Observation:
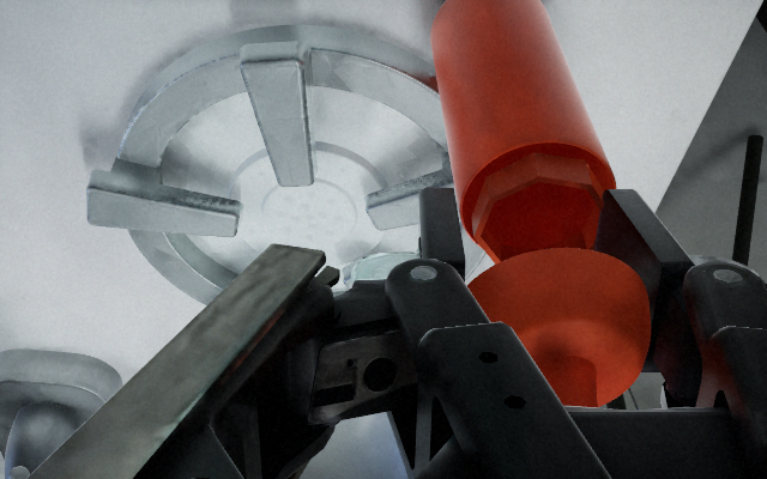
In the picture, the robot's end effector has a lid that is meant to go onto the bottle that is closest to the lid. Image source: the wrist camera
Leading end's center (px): (547, 315)
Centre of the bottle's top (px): (542, 228)
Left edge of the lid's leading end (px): (451, 332)
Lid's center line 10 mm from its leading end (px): (556, 360)
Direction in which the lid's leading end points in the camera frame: [-0.01, -0.70, 0.71]
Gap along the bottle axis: 30.0 mm
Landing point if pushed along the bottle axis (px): (527, 203)
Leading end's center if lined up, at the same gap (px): (564, 339)
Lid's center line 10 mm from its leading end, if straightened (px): (555, 360)
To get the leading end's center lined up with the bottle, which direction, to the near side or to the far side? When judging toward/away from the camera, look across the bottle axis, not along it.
Far side
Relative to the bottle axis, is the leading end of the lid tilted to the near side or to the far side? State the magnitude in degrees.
0°
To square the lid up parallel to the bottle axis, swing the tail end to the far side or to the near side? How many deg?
0°
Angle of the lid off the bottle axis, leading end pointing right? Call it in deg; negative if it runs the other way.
-1
